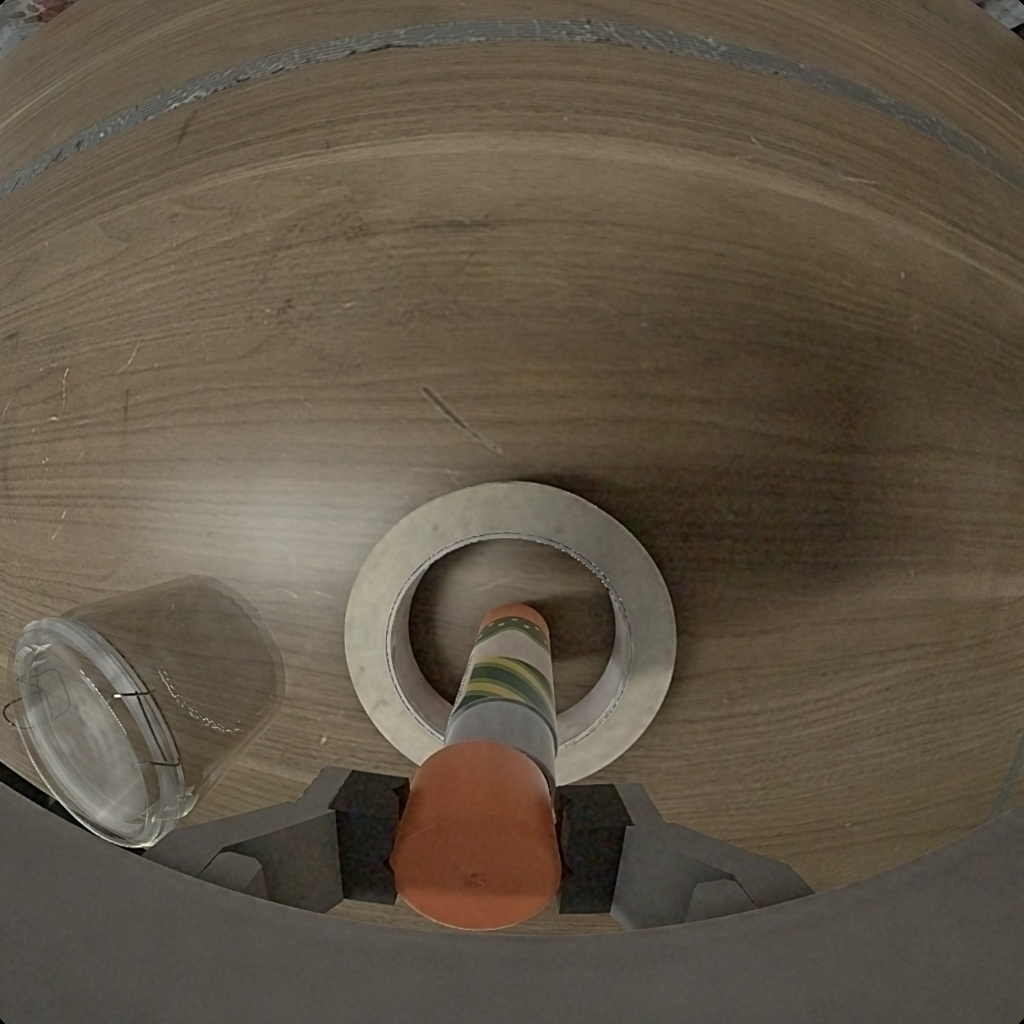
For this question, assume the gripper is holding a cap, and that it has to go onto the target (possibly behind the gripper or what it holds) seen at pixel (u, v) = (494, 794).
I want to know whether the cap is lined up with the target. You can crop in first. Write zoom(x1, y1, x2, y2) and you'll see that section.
zoom(350, 660, 590, 900)
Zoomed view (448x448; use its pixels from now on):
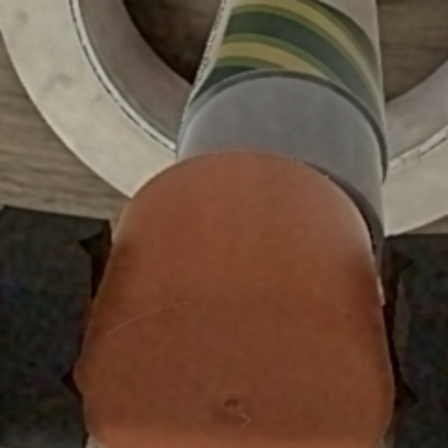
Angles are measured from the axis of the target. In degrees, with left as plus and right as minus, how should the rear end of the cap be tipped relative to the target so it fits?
+3°
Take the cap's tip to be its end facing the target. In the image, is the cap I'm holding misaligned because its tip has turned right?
No
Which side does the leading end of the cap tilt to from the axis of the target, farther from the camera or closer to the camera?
farther
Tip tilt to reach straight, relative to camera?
6° toward the camera.
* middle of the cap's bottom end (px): [242, 259]
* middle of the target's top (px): [269, 251]
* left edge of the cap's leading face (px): [114, 240]
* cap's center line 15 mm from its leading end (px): [236, 344]
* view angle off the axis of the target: 38°
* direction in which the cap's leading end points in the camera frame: [-0.02, 0.00, 1.00]
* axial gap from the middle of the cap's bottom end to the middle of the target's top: 2.5 mm
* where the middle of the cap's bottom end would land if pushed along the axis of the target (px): [244, 245]
